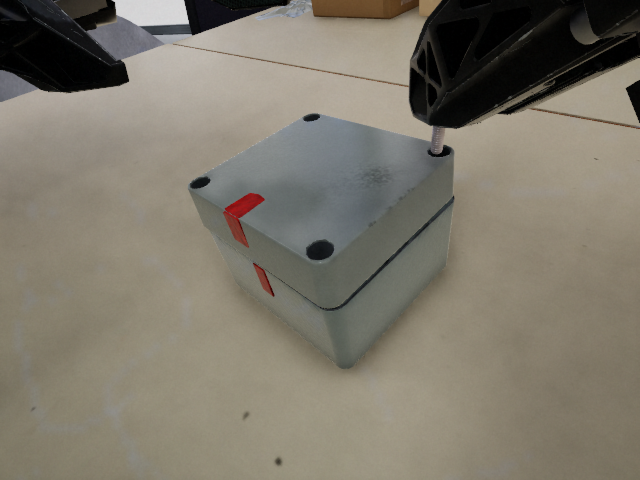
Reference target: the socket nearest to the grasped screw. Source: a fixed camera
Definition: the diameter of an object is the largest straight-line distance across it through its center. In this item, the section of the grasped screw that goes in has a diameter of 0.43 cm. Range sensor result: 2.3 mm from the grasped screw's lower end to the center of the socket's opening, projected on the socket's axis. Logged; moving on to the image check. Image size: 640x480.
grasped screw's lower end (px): (436, 151)
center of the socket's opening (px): (439, 150)
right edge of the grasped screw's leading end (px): (442, 151)
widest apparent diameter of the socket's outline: 23 px
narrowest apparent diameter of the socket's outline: 11 px
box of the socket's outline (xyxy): [427, 145, 450, 156]
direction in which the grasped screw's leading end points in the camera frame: [0.13, 0.69, 0.71]
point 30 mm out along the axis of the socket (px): (443, 65)
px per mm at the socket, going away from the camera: 1.4
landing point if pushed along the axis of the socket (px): (436, 157)
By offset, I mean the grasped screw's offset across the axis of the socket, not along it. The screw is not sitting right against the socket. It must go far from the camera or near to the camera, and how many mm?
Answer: Far from the camera, by 4.5 mm.
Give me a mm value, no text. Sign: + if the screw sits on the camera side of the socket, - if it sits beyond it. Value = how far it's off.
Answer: 4.5
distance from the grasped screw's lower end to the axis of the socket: 4.5 mm
